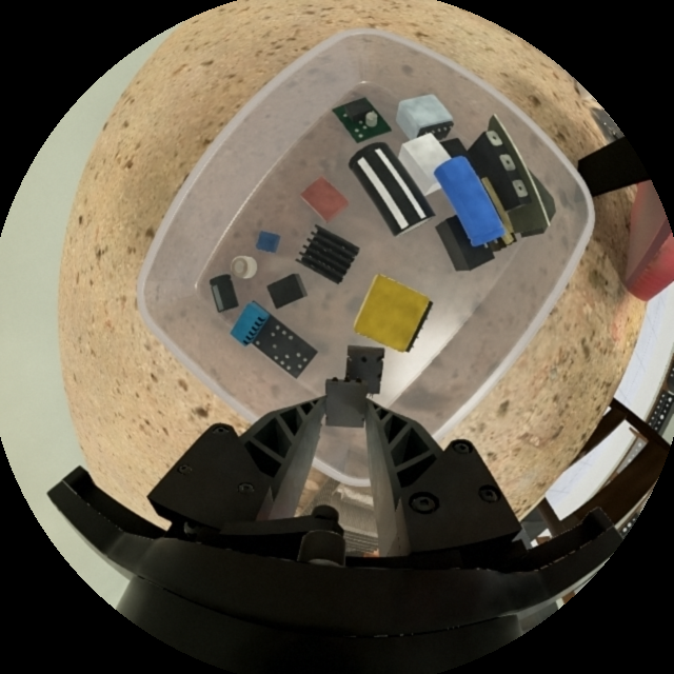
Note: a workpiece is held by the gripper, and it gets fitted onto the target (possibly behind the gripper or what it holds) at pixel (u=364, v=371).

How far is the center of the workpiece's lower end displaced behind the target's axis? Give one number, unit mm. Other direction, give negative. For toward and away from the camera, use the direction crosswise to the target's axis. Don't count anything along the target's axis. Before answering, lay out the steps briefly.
Leading end at [346, 401], target at [364, 371]
Gap along the axis ≈ 13.1 mm
Pushed straight on, it lands at [347, 390]
Its miss has a component of 19.3 px away from the viewer
Scale that way ≈ 1.69 px/mm
Offset = 19.3 / 1.69 = 11.4 mm
Answer: 11.4
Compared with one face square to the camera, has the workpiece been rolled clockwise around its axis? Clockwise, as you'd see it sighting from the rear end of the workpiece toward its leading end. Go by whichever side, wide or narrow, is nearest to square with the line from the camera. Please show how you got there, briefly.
Across its leading end, its midline runs from [326, 400] to [365, 402]
Square to the camera, that would run from [326, 399] to [365, 403]
So it's rolled about 2° anticlockwise
Answer: no
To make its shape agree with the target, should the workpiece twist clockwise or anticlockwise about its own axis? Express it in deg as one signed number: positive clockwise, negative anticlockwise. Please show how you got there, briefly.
Across its leading end, its midline runs from [326, 400] to [365, 402]
Matched to the target, that would run from [326, 400] to [365, 403]
So it's rolled about 2° anticlockwise
Answer: 2
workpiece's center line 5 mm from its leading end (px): [345, 407]
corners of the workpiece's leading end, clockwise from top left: [326, 378], [367, 380], [363, 422], [326, 420]
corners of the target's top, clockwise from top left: [347, 347], [385, 350], [379, 394], [343, 391]
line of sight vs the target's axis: 22°
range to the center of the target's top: 12.9 cm
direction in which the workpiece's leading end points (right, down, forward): [0.09, -0.32, 0.94]
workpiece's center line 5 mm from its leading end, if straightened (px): [345, 406]
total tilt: 5°
